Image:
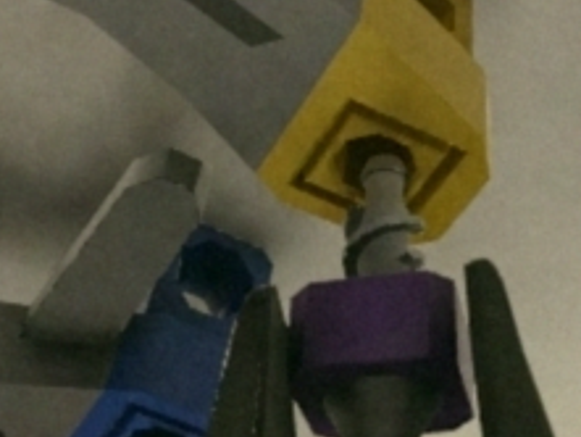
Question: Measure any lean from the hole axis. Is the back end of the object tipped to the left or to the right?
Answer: right
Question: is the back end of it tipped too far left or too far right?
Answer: right
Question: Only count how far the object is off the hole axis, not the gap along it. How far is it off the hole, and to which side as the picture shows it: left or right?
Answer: 1.4 mm to the right
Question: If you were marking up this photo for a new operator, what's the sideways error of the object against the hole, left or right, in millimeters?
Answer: Right, 1.4 mm
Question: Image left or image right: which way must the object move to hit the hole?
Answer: Image left
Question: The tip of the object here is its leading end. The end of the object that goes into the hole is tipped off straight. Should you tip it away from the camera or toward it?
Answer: away
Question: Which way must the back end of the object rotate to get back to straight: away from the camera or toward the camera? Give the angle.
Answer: Toward the camera, 10.2°
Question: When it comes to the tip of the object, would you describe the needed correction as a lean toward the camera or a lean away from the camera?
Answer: Away
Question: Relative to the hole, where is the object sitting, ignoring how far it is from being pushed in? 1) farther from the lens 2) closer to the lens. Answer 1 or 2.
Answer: 2
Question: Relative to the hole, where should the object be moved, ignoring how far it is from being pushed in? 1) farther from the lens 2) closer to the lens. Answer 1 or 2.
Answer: 1
